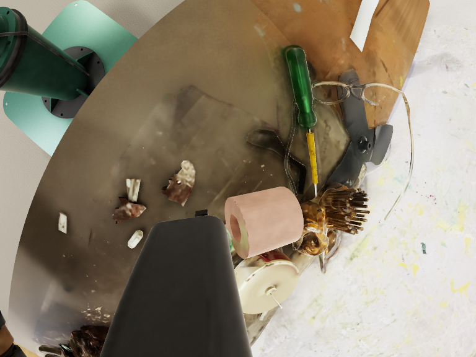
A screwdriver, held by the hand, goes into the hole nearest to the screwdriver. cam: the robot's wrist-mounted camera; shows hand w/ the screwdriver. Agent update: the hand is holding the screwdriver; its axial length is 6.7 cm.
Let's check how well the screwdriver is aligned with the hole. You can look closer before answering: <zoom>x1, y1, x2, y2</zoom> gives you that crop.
<zoom>180, 190, 280, 290</zoom>
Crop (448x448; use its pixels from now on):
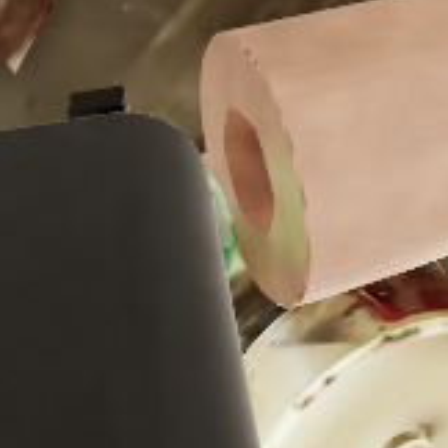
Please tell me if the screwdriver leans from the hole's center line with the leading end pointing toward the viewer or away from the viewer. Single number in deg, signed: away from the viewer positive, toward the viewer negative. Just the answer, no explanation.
-4
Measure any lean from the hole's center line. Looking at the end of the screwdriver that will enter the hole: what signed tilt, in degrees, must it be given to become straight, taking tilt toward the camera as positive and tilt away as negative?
-4°
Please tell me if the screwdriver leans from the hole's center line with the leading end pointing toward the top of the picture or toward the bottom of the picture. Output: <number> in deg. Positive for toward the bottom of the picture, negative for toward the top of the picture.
-3
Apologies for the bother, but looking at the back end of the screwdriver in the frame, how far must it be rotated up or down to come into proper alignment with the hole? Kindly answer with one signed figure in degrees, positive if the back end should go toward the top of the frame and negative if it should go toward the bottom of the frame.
+3°
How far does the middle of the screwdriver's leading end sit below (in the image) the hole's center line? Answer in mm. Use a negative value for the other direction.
8
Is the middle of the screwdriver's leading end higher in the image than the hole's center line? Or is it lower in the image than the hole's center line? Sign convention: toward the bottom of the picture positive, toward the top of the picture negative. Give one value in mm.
8
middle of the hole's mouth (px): [247, 172]
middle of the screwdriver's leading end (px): [227, 215]
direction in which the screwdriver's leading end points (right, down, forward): [0.93, -0.23, 0.29]
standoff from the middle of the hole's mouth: 6 mm
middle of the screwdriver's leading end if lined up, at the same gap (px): [220, 179]
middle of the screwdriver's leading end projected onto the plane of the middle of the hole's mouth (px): [253, 208]
